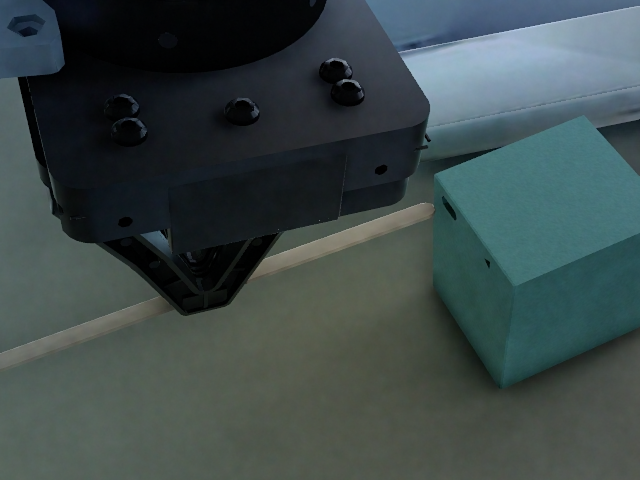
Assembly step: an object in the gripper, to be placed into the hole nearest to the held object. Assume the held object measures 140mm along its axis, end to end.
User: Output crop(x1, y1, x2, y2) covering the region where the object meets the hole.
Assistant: crop(290, 130, 460, 300)
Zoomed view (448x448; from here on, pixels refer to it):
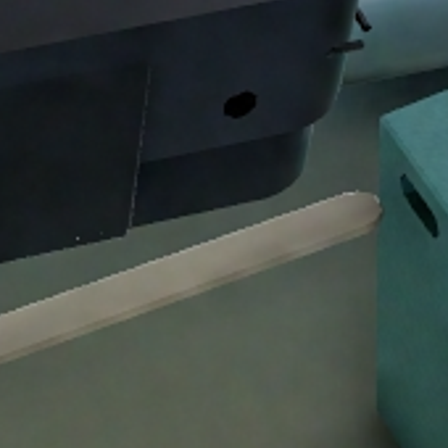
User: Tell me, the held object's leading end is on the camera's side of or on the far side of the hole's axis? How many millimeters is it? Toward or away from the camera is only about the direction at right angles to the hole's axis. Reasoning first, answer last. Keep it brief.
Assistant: Leading end at (381, 204), hole at (419, 206)
Gap along the axis ≈ 1.7 mm
Pushed straight in, it lands at (395, 198)
Its miss has a component of 19.3 px away from the camera
Scale that way ≈ 2.99 px/mm
Offset = 19.3 / 2.99 = 6.5 mm
Answer: 6.5 mm to the far side
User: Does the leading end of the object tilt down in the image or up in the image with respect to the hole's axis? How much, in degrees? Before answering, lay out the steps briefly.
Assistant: Leading end at (381, 204)
30 mm back along its center line: (120, 297)
If it were straight, that would be at (126, 306)
The difference has a component of 11.2 px up in the image
At about 9.5 px/mm, that's 11.2 / 9.5 = 1.2 mm
Its back end leans asin(1.2 / 30) = 2° that way, so its leading end points down in the image
Answer: 2° down
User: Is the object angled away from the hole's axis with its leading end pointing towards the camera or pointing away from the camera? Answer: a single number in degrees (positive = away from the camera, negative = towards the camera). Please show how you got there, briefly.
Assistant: Leading end at (381, 204)
30 mm back along its center line: (120, 297)
If it were straight, that would be at (126, 306)
The difference has a component of 3.6 px away from the camera
At about 1.88 px/mm, that's 3.6 / 1.88 = 1.9 mm
Its back end leans asin(1.9 / 30) = 4° that way, so its leading end points towards the camera
Answer: -4
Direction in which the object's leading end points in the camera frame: [0.94, -0.33, 0.12]
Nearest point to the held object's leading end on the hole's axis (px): (405, 212)
